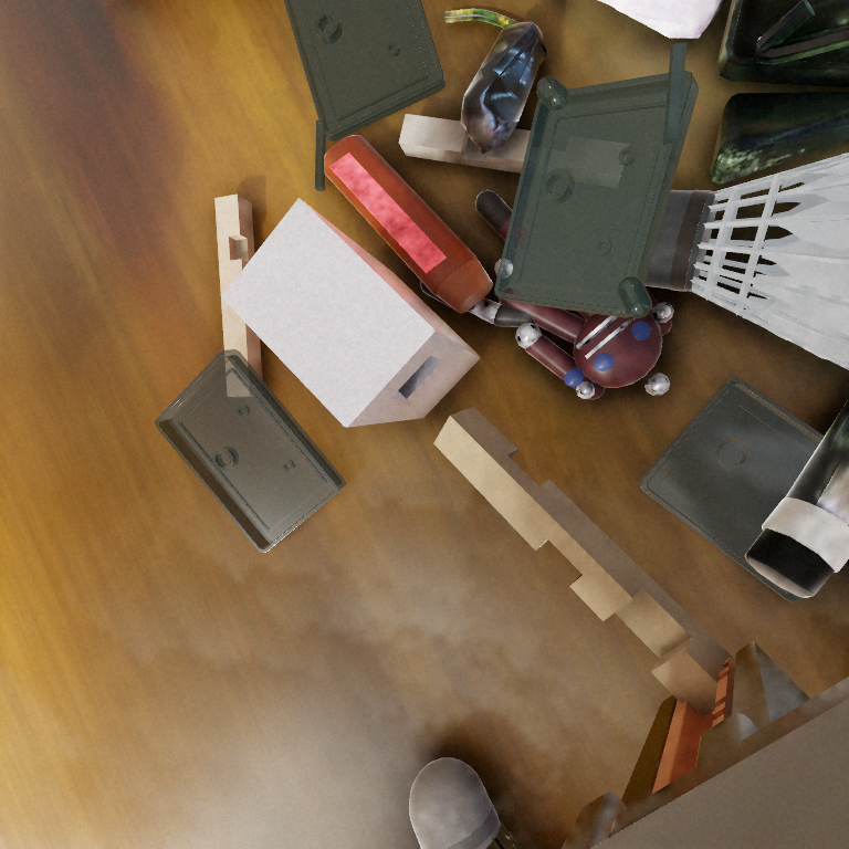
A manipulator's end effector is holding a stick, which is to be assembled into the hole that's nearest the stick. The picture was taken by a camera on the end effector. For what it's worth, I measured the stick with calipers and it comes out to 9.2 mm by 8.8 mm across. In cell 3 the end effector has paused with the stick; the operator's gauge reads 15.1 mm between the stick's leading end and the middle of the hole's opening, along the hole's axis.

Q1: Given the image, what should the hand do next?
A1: Tilt the stick's rear end 12.8° away from the camera, pivoting on its leading end. Twist it 28.5° clockwise, as seen from its rear end. Shift the stick 1.7 mm right and 6.1 mm away from the camera. Then push it straight in.

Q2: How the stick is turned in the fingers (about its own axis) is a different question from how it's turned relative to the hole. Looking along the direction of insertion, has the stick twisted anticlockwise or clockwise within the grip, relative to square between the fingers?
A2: anticlockwise
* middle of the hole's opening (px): (417,378)
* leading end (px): (453,424)
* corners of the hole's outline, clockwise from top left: (430,355), (442,360), (406,399), (390,398)
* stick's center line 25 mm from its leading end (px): (531,503)
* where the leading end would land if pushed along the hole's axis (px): (408,379)
